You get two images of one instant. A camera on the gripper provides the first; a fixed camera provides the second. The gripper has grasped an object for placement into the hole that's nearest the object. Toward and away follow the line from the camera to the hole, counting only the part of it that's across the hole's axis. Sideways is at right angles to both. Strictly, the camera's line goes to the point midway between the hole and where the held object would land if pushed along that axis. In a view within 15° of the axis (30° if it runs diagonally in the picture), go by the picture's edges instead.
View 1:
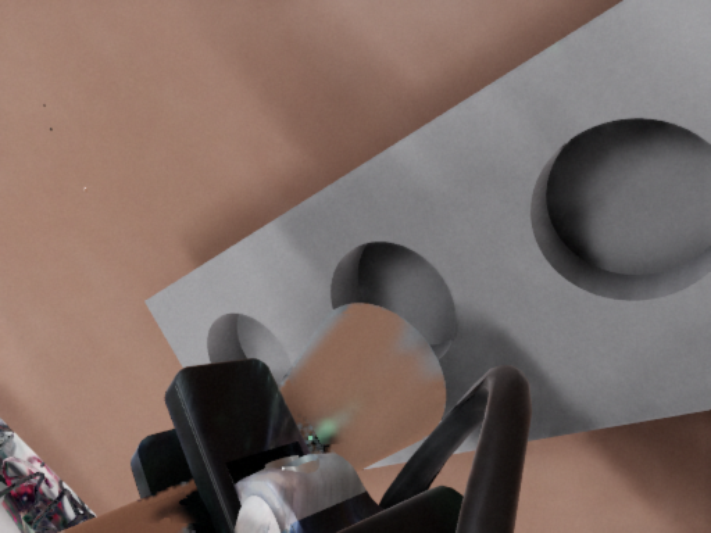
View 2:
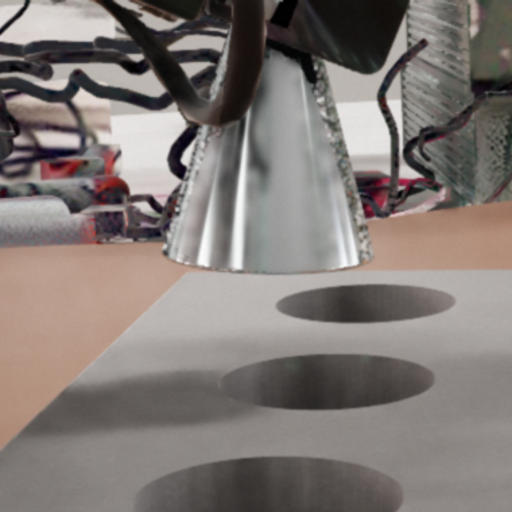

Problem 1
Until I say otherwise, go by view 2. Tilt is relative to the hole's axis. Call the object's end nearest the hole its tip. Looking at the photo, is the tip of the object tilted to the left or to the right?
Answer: To the left.

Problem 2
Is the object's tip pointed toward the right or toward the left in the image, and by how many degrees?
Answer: Toward the left, 3°

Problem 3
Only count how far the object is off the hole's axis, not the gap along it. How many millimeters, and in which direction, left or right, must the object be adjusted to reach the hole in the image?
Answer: 11 mm, right

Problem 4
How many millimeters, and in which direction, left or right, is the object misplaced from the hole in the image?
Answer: 11 mm, left

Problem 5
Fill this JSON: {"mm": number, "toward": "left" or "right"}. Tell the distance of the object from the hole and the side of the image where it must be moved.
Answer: {"mm": 11, "toward": "right"}

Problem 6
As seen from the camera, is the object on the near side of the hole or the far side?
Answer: near

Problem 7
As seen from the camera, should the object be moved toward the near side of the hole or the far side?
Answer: far
